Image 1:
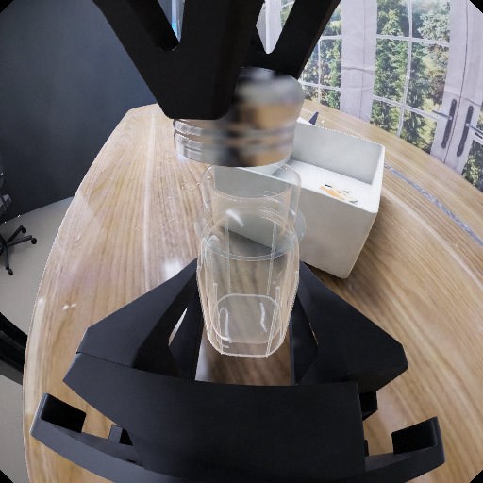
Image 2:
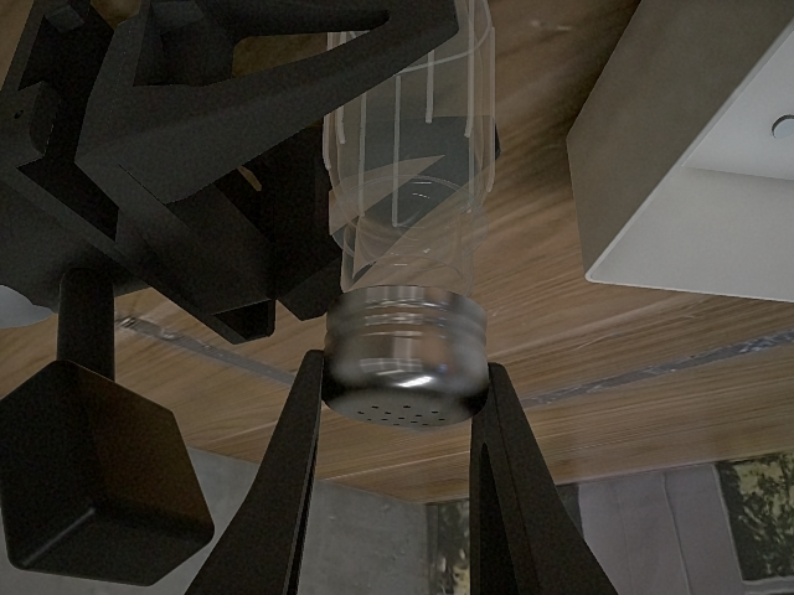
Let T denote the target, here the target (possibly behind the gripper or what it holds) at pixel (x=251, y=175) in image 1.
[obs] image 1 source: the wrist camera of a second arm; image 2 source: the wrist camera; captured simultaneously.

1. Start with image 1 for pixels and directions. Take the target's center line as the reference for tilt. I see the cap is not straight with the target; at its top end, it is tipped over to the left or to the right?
It is tipped to the right.
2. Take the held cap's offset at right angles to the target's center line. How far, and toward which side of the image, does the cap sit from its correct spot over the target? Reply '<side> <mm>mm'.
left 5.0mm
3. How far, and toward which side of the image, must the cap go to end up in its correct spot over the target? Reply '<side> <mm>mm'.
right 5.0mm
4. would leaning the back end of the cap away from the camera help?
yes
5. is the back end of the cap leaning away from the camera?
no
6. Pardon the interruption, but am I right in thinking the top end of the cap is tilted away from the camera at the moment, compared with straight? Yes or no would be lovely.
No
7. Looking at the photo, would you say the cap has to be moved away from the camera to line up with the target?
No
